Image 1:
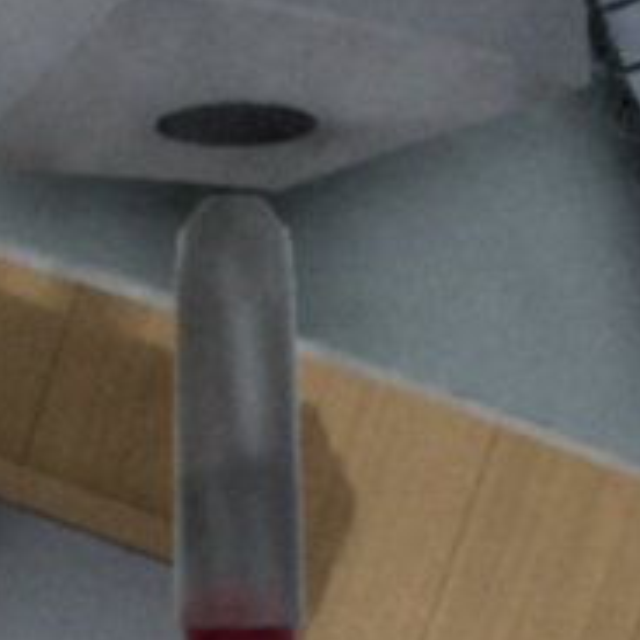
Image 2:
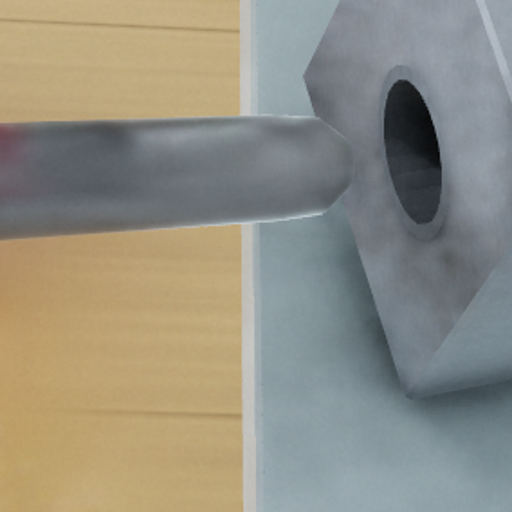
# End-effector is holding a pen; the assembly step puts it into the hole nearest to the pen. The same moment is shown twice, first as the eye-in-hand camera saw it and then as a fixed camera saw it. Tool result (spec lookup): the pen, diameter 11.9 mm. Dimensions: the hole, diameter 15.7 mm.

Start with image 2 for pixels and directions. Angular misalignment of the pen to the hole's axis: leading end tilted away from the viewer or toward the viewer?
Away

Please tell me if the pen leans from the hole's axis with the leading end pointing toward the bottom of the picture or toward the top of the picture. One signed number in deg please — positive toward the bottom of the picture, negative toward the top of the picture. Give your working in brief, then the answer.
Leading end at [347, 164]
30 mm back along its center line: [79, 177]
If it were straight, that would be at [75, 209]
The difference has a component of 30.4 px toward the top of the picture
At about 9.84 px/mm, that's 30.4 / 9.84 = 3.1 mm
Its tail end leans asin(3.1 / 30) = 6° that way, so its leading end points toward the bottom of the picture
Final answer: 6

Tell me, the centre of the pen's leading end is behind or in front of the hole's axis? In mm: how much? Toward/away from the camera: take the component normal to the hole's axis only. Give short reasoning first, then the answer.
Image 2: leading end at [347, 164], hole at [412, 152]
Image 1: leading end at [233, 198], hole at [236, 125]
Let g be the gap along the axis, d the offset away from image 2's camera, and s the offset downward in image 2
s ≈ 0.1 mm
In image 2 it looks 7.0 mm out along the axis: 0.93 g + 0.36 d = 7.0
In image 1 it looks -0.4 mm across the axis (right is positive): -0.79 d + 0.61 s = -0.4
Solving: g = 7.3 mm, d = 0.6 mm
Final answer: 0.6 mm behind
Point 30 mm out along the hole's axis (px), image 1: [241, 432]
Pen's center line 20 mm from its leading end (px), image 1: [236, 401]
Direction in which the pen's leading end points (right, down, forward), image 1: [-0.02, -1.00, -0.01]
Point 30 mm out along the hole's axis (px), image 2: [144, 197]
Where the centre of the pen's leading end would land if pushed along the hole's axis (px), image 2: [410, 153]
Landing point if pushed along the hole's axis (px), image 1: [232, 127]

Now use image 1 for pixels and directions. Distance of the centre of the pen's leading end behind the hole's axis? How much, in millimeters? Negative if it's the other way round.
0.4
